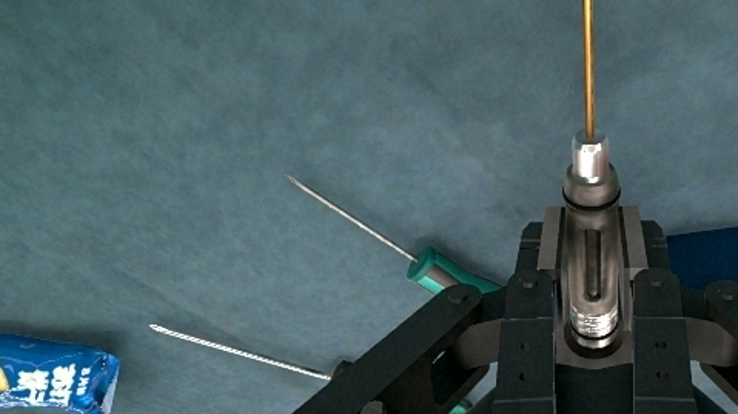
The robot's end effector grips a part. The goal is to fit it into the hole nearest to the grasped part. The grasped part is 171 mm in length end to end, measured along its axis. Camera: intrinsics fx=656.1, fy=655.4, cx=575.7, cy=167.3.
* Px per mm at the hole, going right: 2.6
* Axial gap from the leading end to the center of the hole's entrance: 1.1 mm
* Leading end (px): (594, 331)
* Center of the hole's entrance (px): (594, 332)
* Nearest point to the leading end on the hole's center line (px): (594, 330)
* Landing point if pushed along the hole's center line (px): (594, 333)
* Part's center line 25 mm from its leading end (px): (593, 286)
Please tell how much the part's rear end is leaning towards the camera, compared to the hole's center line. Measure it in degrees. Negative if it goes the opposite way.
-3
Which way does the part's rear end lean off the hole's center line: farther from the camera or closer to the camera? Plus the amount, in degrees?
3° farther
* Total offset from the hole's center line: 0.6 mm
